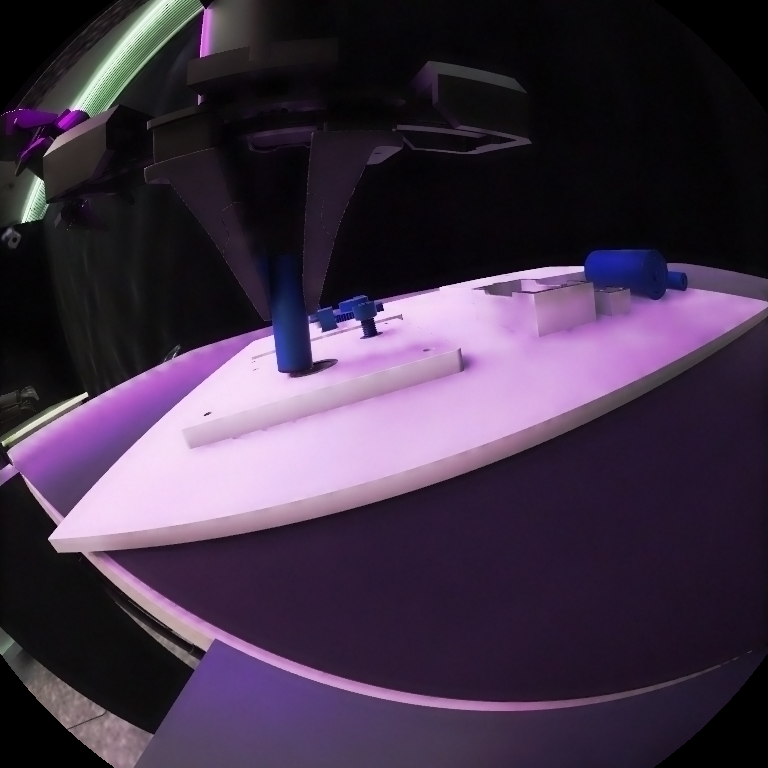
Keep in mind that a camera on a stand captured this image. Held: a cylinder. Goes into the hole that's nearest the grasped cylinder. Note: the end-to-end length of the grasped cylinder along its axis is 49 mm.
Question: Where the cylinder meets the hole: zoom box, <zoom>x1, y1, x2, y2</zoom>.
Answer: <zoom>200, 210, 400, 410</zoom>
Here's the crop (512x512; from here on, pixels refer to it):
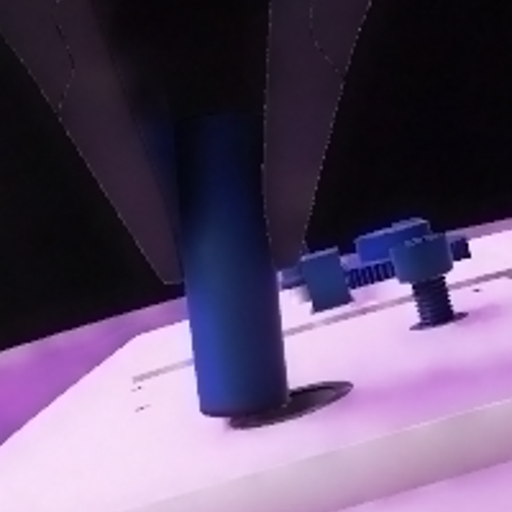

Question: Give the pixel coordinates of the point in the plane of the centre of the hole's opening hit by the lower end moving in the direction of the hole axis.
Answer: (248, 417)

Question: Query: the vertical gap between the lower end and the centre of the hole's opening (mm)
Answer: 1.7

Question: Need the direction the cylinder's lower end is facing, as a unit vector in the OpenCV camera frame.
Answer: [0.06, 0.97, 0.25]

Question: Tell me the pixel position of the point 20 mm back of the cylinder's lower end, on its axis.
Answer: (232, 290)

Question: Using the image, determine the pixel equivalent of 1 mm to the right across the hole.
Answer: 5.8

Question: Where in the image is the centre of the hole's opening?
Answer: (290, 403)

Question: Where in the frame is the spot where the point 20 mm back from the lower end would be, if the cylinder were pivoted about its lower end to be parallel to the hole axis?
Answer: (210, 295)

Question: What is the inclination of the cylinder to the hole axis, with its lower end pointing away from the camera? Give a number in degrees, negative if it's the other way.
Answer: -2

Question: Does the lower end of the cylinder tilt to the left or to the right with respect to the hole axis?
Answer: left

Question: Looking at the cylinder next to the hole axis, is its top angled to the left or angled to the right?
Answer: right
